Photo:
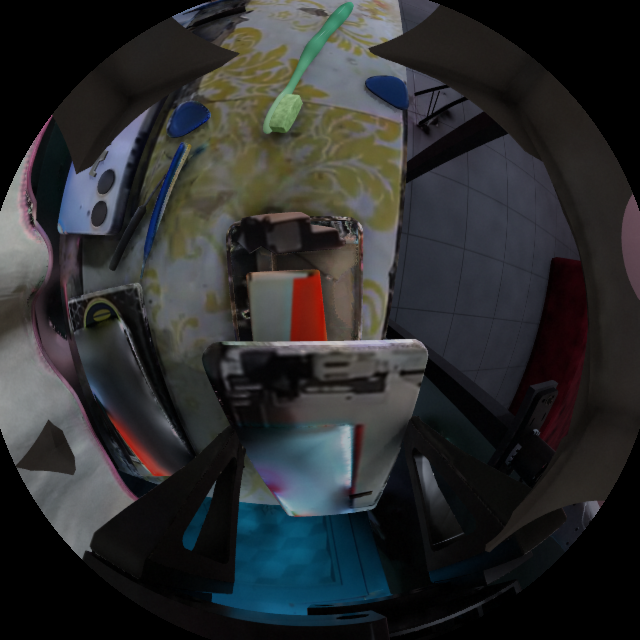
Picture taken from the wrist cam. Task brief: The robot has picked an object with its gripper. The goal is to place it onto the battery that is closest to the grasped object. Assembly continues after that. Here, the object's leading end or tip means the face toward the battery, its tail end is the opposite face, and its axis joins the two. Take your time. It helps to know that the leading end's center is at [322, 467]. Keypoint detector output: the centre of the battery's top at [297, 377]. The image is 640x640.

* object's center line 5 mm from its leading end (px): [323, 475]
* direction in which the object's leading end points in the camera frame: [-0.05, -0.42, 0.91]
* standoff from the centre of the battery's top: 42.8 mm
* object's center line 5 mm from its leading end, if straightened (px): [323, 474]
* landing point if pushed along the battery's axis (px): [315, 418]
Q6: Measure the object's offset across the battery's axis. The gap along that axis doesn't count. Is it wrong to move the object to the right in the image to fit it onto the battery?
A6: Yes
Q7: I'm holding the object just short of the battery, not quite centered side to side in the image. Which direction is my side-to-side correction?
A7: Leftward.
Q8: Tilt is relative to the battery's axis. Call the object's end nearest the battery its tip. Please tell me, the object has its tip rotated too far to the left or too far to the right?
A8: Too far to the right.
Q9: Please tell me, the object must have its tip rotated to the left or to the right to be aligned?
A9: To the left.
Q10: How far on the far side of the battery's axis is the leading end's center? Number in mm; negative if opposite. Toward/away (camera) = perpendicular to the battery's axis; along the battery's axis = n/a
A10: 34.2
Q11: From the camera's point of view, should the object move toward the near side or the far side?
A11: Toward the near side.
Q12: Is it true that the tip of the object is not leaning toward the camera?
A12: No
